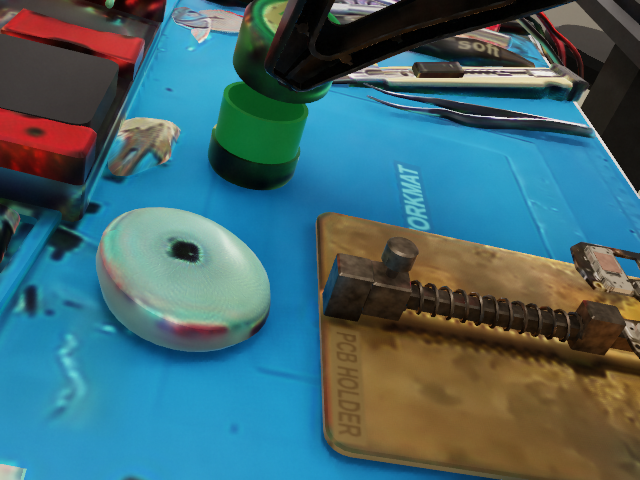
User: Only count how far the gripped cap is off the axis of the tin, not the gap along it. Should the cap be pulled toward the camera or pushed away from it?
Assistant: pulled
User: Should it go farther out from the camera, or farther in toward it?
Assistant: Farther in toward the camera, 1.3 mm.
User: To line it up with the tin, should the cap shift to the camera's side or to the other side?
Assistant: the camera's side
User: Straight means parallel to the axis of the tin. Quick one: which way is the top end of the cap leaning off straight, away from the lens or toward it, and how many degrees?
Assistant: Toward the lens, 11°
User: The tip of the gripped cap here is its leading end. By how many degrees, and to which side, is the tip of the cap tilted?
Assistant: 3° to the left
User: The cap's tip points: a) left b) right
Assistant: a
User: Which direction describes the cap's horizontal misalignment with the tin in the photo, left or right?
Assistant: Right
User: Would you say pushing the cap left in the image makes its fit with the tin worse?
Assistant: No
